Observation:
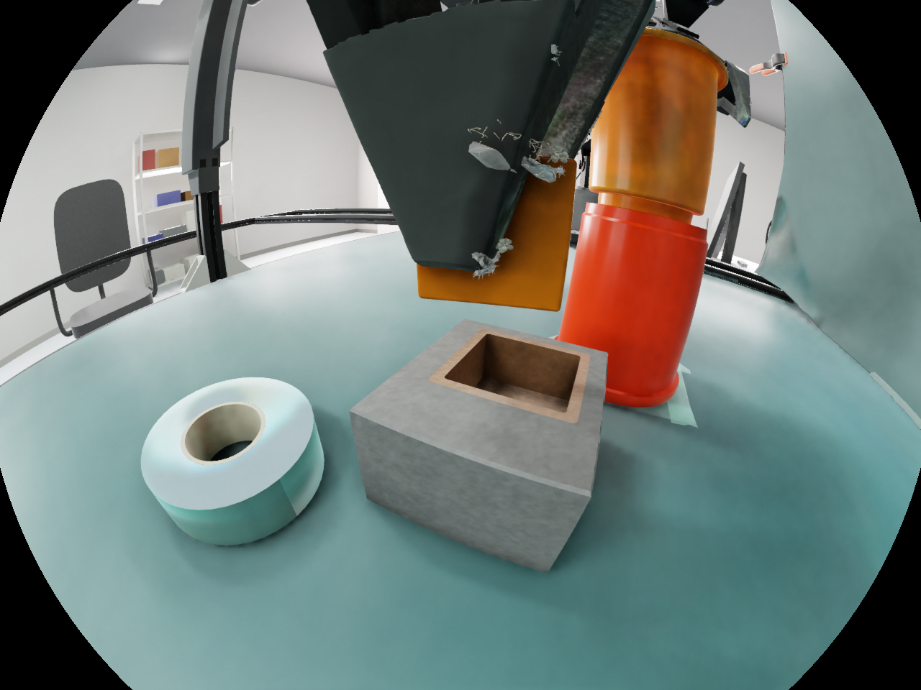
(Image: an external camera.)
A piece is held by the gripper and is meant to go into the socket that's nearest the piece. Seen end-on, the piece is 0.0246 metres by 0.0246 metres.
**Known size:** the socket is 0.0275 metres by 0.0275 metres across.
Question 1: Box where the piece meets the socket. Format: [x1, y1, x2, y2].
[270, 170, 630, 530]
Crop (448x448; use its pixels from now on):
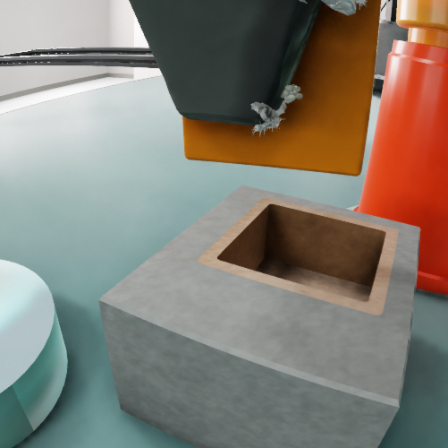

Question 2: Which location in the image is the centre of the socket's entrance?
[310, 244]

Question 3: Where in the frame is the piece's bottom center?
[280, 137]

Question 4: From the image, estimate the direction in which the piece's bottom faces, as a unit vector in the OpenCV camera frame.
[0.00, 0.85, 0.53]

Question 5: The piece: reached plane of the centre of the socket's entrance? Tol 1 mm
no

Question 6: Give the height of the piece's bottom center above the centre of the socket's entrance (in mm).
21.9 mm

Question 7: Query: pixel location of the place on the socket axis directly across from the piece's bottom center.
[326, 134]

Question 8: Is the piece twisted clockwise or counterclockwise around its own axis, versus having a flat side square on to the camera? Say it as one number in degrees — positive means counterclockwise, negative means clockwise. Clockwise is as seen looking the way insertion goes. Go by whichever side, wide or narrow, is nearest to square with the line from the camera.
-6

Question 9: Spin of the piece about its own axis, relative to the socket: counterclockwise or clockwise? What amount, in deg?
counterclockwise, 13°

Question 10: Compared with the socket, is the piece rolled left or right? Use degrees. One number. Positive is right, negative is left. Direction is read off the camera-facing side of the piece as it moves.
13

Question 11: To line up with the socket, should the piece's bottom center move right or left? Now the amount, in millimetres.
right, 7.6 mm

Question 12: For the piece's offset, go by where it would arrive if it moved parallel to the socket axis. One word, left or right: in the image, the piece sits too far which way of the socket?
left

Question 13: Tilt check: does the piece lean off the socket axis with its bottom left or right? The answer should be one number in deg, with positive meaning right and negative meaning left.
2

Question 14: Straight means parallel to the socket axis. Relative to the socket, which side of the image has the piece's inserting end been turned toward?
Right

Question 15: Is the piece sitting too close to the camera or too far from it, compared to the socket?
Too close

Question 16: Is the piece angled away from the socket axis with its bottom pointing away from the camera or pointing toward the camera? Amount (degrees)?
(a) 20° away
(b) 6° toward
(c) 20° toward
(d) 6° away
d

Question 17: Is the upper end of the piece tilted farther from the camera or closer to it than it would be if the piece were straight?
closer
